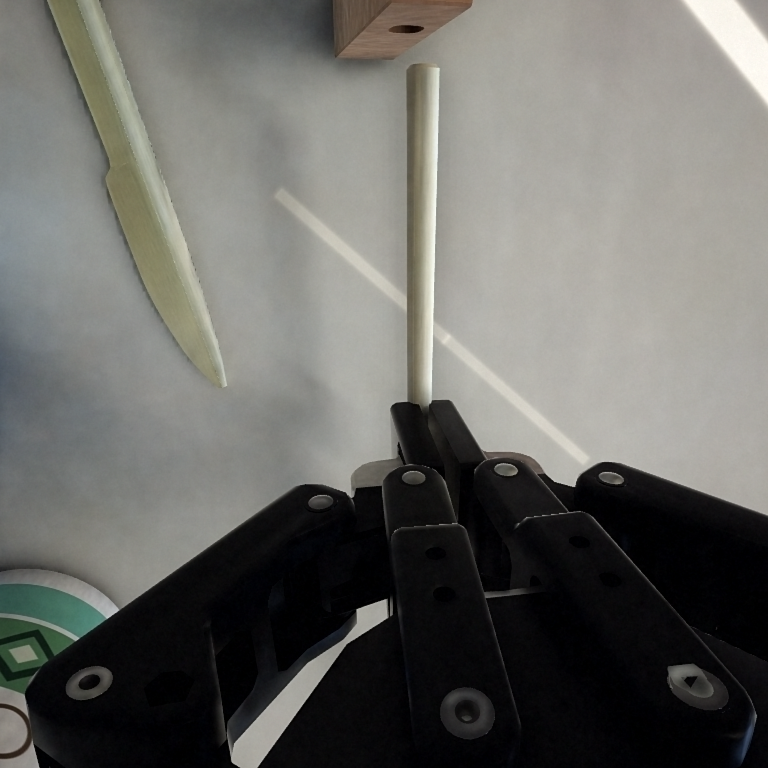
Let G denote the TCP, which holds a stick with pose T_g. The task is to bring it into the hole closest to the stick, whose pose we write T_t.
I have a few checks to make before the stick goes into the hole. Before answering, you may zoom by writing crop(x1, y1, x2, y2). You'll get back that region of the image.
crop(310, 0, 550, 240)
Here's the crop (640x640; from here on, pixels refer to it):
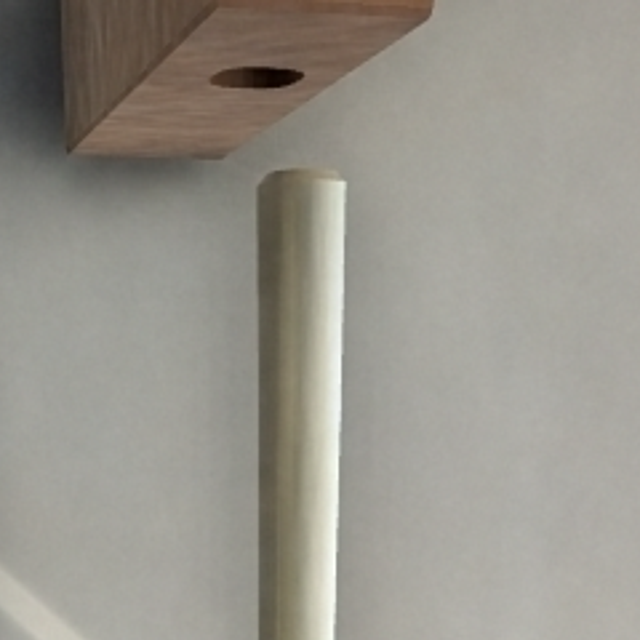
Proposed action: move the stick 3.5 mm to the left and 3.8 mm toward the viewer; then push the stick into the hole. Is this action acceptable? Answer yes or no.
No. That move goes the wrong way. Swing the stick's rear end 4° toward the viewer, pivoting on its leading end. Move the stick 3.5 mm to the left and 3.8 mm away from the viewer. Then push it straight in.
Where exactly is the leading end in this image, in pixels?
(300, 172)
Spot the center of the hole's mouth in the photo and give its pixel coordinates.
(256, 78)
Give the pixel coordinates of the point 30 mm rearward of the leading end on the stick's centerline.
(300, 563)
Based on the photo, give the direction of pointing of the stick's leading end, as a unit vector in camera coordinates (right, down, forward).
[-0.02, -0.94, -0.35]
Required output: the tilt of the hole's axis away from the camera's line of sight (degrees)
78°
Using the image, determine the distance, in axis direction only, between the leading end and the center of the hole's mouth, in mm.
7.5 mm
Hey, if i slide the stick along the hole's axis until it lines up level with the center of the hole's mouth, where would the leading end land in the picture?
(301, 66)
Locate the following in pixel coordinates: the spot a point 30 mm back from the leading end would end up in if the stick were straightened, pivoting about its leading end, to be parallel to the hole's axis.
(299, 564)
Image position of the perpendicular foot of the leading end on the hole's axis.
(256, 182)
